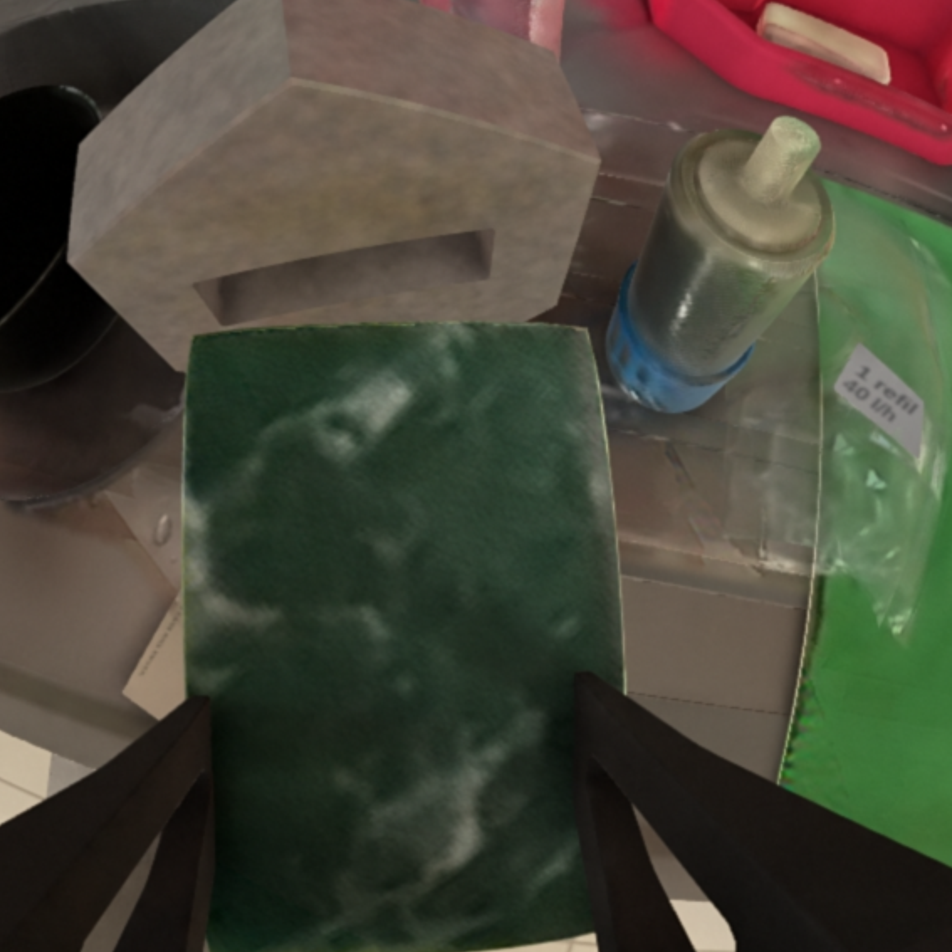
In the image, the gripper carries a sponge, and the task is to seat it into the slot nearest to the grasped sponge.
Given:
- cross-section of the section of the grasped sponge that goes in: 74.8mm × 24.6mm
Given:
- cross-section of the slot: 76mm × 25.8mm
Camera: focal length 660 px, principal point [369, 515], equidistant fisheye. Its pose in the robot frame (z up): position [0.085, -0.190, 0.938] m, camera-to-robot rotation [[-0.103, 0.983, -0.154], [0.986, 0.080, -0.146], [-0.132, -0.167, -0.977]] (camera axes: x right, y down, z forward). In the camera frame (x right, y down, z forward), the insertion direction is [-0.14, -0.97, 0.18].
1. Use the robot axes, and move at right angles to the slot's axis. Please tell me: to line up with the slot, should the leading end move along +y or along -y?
-y
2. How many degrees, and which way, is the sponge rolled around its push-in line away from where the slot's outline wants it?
7° clockwise.
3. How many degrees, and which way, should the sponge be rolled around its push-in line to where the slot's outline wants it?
7° counterclockwise.
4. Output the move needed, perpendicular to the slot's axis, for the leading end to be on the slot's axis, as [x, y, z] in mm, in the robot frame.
[2.1, -8.5, -30.0]
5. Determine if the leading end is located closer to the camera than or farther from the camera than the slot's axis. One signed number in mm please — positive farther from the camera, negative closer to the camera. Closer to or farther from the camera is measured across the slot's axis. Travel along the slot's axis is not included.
-30.5
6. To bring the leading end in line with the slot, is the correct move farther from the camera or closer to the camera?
Farther
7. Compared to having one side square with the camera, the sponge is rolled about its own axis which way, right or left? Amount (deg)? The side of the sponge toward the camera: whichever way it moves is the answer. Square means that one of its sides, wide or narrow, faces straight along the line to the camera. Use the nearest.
Right, 4 degrees
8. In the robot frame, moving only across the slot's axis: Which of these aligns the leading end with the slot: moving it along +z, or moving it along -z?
-z
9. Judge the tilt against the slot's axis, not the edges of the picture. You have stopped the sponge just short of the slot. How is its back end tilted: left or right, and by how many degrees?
Left, 6°
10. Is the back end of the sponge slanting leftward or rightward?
It slants leftward.
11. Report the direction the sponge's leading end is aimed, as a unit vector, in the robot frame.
[-0.99, -0.14, 0.02]
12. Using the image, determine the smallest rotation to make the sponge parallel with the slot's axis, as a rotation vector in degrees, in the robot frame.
[0, -1, 6]
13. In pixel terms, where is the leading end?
[389, 345]
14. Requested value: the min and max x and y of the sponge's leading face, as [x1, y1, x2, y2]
[190, 320, 588, 375]
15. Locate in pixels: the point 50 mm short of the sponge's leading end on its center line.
[401, 604]
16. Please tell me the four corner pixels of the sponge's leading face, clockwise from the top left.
[190, 327], [588, 320], [552, 367], [216, 375]
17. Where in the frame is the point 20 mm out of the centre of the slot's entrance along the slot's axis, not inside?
[357, 345]
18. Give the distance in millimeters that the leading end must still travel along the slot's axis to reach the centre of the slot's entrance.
35.5 mm
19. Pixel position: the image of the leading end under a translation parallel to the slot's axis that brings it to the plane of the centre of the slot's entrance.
[365, 203]
